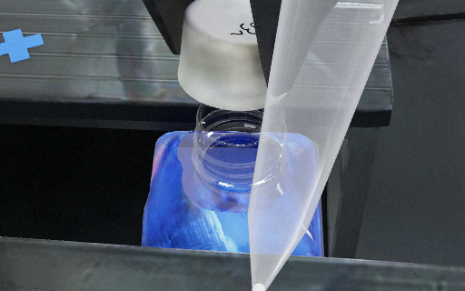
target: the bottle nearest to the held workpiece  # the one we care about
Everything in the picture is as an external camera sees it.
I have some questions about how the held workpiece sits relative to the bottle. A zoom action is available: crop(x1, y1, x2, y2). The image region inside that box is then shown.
crop(130, 30, 330, 230)
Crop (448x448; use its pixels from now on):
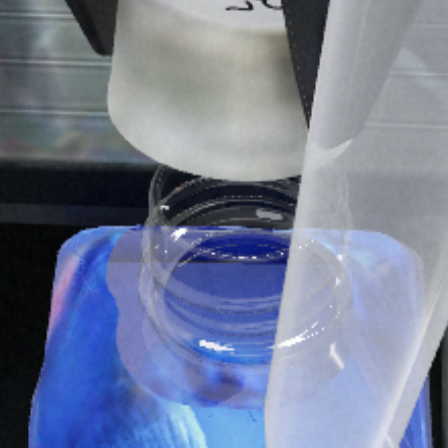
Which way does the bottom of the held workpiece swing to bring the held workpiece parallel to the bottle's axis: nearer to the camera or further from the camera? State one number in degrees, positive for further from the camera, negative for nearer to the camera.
10
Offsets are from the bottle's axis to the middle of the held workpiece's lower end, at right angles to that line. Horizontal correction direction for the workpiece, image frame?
right
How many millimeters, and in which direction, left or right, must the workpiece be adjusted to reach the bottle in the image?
2.6 mm, right
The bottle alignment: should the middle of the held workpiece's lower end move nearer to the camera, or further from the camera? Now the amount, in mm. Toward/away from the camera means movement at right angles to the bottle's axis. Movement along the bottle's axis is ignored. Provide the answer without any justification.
1.4 mm nearer
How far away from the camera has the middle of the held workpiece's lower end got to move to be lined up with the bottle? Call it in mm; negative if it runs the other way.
-1.4
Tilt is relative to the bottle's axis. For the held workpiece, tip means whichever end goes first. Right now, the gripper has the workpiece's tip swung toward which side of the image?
Left
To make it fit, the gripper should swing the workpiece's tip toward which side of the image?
Right
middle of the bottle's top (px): (248, 188)
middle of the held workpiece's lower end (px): (232, 110)
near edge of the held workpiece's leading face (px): (235, 182)
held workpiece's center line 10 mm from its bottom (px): (238, 57)
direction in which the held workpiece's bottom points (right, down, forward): [-0.10, 0.79, 0.61]
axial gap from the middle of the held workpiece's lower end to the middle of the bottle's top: 16.6 mm
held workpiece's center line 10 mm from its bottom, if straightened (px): (231, 63)
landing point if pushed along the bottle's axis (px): (233, 183)
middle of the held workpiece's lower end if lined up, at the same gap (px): (248, 115)
